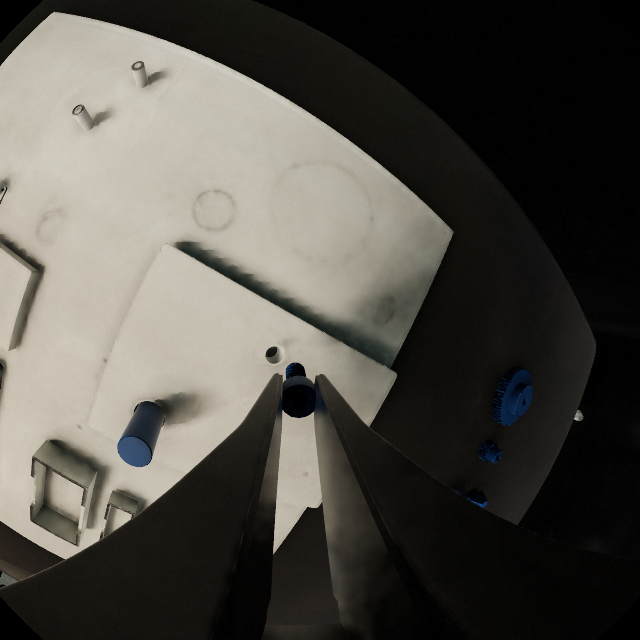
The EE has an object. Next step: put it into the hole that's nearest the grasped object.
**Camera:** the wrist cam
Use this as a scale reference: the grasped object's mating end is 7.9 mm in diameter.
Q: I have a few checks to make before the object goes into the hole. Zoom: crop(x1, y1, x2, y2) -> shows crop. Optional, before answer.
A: crop(230, 310, 350, 430)
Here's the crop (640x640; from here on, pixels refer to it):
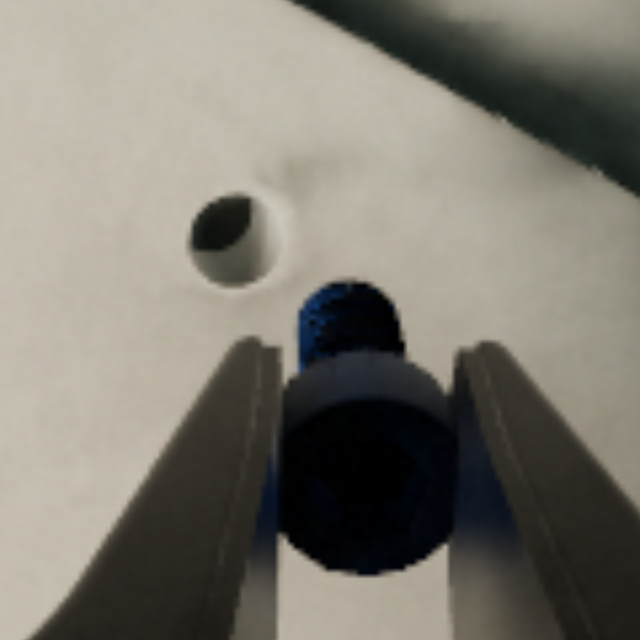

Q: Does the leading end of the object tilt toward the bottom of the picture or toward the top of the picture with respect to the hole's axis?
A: up

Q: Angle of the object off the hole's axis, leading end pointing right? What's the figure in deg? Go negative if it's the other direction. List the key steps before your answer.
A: Leading end at (347, 325)
20 mm back along its center line: (362, 435)
If it were straight, that would be at (429, 410)
The difference has a component of 65.6 px left
At about 14.91 px/mm, that's 65.6 / 14.91 = 4.4 mm
Its rear end leans asin(4.4 / 20) = 13° that way, so its leading end points right
So: 13
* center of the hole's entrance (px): (236, 240)
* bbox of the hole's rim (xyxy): [190, 195, 282, 286]
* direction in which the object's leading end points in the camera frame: [-0.13, -0.19, 0.97]
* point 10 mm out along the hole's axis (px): (258, 267)
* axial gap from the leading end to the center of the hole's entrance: 30.1 mm
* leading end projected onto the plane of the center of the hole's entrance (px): (263, 235)
